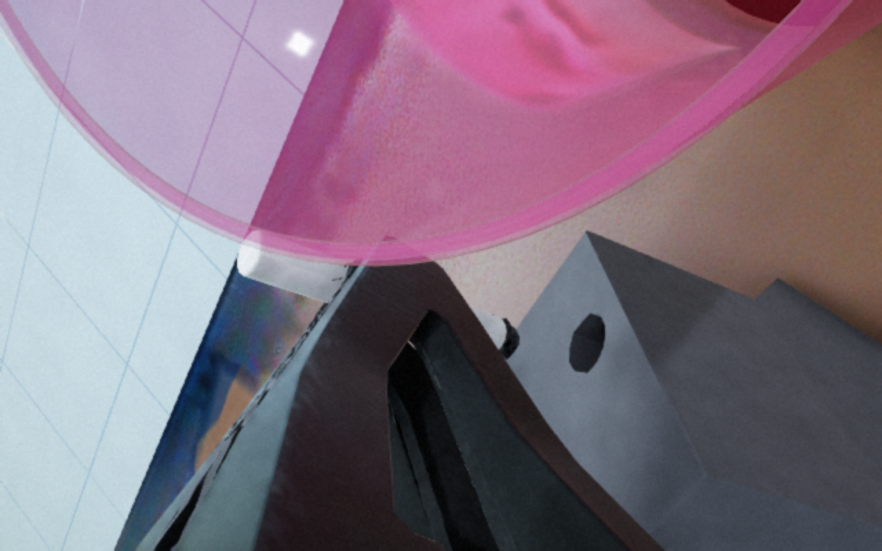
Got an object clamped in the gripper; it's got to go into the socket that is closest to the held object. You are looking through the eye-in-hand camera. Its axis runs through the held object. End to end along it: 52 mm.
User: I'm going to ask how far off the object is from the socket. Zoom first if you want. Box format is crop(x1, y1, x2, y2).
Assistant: crop(470, 250, 700, 480)
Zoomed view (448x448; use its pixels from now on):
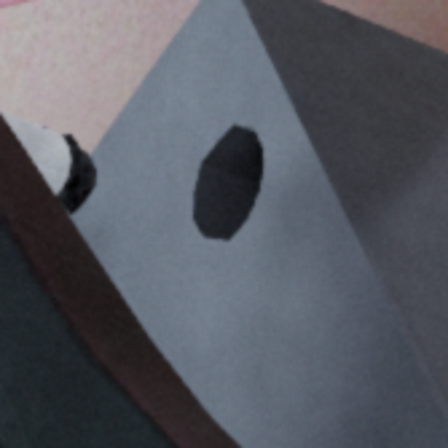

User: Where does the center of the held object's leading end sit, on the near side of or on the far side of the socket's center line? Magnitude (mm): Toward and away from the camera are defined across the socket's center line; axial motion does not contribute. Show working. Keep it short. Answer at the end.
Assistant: Leading end at (86, 182), socket at (229, 182)
Gap along the axis ≈ 16.0 mm
Pushed straight in, it lands at (232, 232)
Its miss has a component of 19.2 px to the near side
Scale that way ≈ 5.94 px/mm
Offset = 19.2 / 5.94 = 3.2 mm
=> Near side, 3.2 mm

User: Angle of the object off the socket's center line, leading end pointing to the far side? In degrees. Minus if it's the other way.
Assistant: +16
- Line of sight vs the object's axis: 46°
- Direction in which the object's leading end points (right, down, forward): [0.74, 0.28, 0.61]
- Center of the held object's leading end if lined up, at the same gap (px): (85, 132)
